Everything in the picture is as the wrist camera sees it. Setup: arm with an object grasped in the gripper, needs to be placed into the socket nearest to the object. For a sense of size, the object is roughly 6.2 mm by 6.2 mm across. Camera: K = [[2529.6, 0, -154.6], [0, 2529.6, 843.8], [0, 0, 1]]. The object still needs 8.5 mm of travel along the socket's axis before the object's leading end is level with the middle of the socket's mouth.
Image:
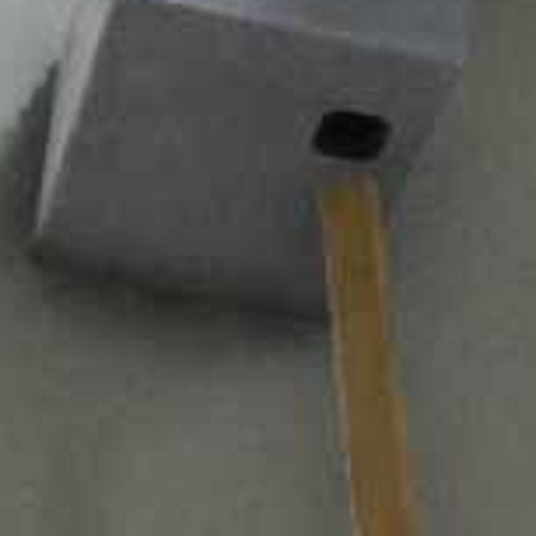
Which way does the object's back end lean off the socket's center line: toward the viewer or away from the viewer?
toward
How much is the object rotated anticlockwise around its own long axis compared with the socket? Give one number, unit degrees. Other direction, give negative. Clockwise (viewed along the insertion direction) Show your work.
Across its leading end, its midline runs from (319, 199) to (377, 190)
Matched to the socket, that would run from (321, 192) to (376, 197)
So it's rolled about 21° anticlockwise
Answer: 21
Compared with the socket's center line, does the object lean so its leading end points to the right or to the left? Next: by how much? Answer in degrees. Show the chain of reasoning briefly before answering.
Leading end at (348, 195)
30 mm back along its center line: (372, 412)
If it were straight, that would be at (326, 425)
The difference has a component of 44.1 px to the right
At about 9.73 px/mm, that's 44.1 / 9.73 = 4.5 mm
Its back end leans asin(4.5 / 30) = 9° that way, so its leading end points to the left
Answer: left, 9 degrees
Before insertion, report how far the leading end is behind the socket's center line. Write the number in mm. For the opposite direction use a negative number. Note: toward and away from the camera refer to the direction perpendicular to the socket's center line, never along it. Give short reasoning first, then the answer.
Leading end at (348, 195), socket at (351, 136)
Gap along the axis ≈ 8.5 mm
Pushed straight in, it lands at (354, 133)
Its miss has a component of 3.3 px toward the viewer
Scale that way ≈ 6.01 px/mm
Offset = 3.3 / 6.01 = 0.5 mm
Answer: -0.5
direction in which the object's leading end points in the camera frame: [0.01, -0.88, 0.48]
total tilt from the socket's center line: 10 degrees
